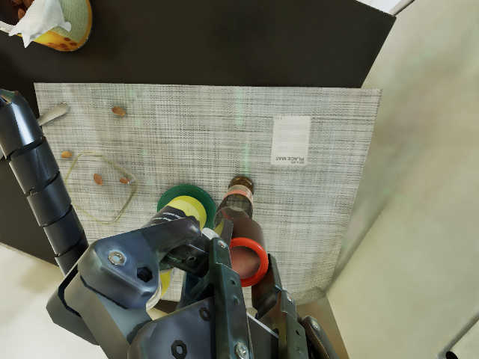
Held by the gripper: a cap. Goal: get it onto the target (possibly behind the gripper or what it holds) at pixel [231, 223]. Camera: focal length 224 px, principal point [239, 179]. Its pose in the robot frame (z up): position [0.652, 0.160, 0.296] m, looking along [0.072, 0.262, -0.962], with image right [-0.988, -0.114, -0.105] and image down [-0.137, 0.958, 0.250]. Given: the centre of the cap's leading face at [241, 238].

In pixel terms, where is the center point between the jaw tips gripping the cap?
[242, 245]
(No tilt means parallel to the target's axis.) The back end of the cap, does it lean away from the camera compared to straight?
No
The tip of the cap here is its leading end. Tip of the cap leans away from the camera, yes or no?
Yes
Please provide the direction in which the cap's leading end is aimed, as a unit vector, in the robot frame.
[0.05, 0.04, -1.00]
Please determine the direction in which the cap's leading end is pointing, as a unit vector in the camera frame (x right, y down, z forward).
[0.05, -0.22, 0.97]
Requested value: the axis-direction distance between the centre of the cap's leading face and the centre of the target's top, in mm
6.5 mm
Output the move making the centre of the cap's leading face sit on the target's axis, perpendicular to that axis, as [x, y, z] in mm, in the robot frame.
[10.0, -8.5, 0.0]
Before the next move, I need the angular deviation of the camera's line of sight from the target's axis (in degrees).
26.9 degrees
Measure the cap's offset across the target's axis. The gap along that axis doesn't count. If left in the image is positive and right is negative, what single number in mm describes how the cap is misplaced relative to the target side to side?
-10.8 mm
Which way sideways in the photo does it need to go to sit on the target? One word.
left
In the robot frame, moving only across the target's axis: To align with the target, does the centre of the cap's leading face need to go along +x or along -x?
+x
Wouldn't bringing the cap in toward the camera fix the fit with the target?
Yes
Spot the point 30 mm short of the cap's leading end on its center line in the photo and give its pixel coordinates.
[239, 258]
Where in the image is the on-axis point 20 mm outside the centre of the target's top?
[228, 235]
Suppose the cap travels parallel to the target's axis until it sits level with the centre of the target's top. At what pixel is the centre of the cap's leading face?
[241, 234]
